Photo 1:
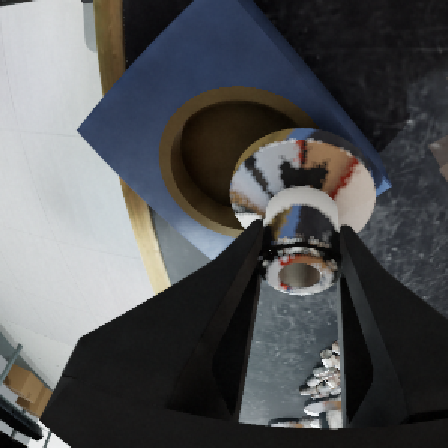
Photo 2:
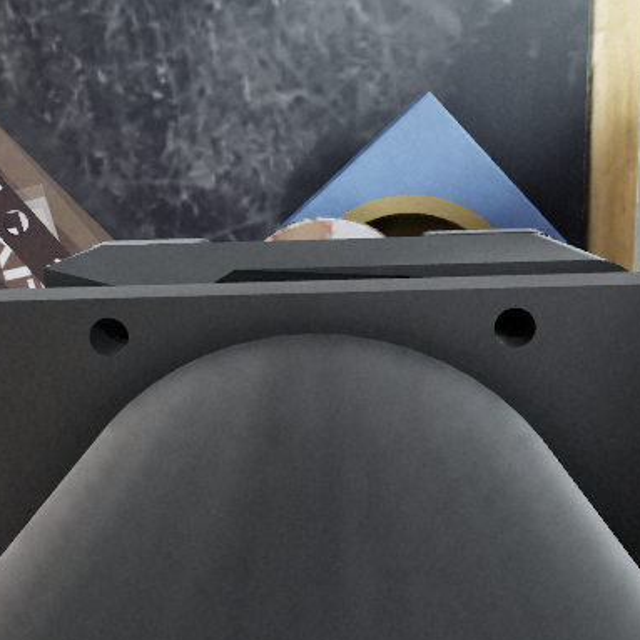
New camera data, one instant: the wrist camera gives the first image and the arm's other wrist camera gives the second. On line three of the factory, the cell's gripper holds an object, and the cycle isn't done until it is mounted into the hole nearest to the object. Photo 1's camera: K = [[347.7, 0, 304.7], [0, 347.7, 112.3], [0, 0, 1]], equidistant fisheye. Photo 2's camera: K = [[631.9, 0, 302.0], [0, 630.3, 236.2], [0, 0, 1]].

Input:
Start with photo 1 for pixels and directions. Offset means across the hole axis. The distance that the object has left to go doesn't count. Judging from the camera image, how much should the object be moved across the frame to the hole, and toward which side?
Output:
25 mm toward the left
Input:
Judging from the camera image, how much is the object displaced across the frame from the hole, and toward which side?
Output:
25 mm toward the right
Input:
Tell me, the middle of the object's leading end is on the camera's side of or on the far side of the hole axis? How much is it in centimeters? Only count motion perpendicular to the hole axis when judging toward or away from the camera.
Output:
0.0 cm
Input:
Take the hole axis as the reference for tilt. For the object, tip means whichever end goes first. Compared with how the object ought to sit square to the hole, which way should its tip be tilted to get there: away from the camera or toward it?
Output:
Away from the camera
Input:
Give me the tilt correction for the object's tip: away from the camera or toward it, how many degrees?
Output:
Away from the camera, 5°
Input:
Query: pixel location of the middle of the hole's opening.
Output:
[242, 172]
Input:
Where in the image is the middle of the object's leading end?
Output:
[302, 189]
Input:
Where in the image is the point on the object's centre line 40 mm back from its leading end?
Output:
[299, 268]
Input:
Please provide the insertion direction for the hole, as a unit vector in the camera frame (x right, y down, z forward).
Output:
[-0.01, -0.36, 0.93]
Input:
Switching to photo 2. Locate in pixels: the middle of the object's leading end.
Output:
[326, 308]
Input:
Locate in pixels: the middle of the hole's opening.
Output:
[407, 312]
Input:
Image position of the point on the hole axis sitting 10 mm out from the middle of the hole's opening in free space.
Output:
[410, 321]
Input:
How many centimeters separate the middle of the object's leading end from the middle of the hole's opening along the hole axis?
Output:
0.6 cm
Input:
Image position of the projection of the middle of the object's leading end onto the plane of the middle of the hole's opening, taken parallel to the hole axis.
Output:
[327, 302]
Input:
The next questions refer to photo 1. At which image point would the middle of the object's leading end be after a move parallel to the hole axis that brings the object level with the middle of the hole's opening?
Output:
[302, 182]
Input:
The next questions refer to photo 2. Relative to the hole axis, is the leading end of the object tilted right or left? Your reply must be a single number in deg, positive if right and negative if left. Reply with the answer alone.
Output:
-2
